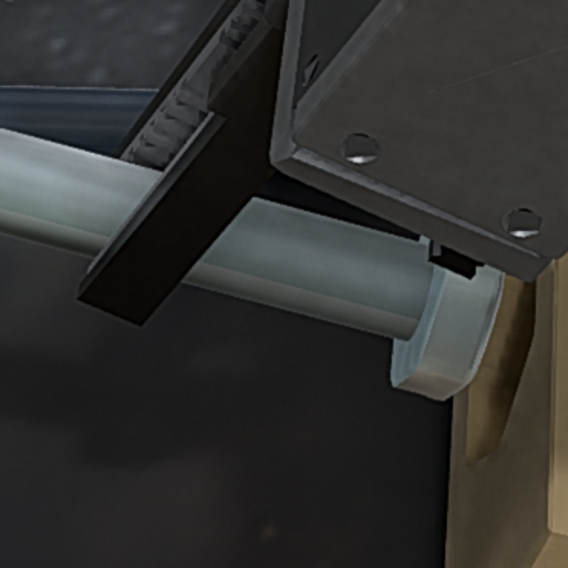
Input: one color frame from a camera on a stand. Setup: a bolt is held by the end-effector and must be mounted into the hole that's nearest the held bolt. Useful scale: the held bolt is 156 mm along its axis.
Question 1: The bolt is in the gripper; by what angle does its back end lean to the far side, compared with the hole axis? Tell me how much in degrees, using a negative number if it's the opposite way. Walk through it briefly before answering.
Leading end at x=483, y=311
50 mm back along its center line: x=212, y=238
If it were straight, that would be at x=211, y=242
The difference has a component of 0.2 px to the far side
At about 0.77 px/mm, that's 0.2 / 0.77 = 0.3 mm
Its back end leans asin(0.3 / 50) = 0° that way
=> 0
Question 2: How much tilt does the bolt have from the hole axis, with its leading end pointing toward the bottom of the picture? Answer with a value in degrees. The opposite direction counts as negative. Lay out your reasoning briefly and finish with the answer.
Leading end at x=483, y=311
50 mm back along its center line: x=212, y=238
If it were straight, that would be at x=211, y=242
The difference has a component of 4.4 px toward the top of the picture
At about 5.75 px/mm, that's 4.4 / 5.75 = 0.8 mm
Its back end leans asin(0.8 / 50) = 1° that way, so its leading end points toward the bottom of the picture
=> +1
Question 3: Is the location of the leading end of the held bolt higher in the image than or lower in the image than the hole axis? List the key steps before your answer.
Leading end at x=483, y=311, hole at x=501, y=357
Gap along the axis ≈ 3.7 mm
Pushed straight in, it lands at x=503, y=316
Its miss has a component of 40.6 px toward the top of the picture
Scale that way ≈ 5.66 px/mm
Offset = 40.6 / 5.66 = 7.2 mm
=> higher
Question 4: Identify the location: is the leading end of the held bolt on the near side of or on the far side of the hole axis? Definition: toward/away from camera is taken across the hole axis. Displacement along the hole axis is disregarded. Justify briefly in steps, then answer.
Leading end at x=483, y=311, hole at x=501, y=357
Gap along the axis ≈ 3.7 mm
Pushed straight in, it lands at x=503, y=316
Its miss has a component of 7.4 px to the far side
Scale that way ≈ 1.28 px/mm
Offset = 7.4 / 1.28 = 5.8 mm
=> far side
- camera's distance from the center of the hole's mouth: 57.6 cm
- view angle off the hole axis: 77°
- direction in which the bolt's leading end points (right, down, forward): [0.94, 0.25, 0.22]
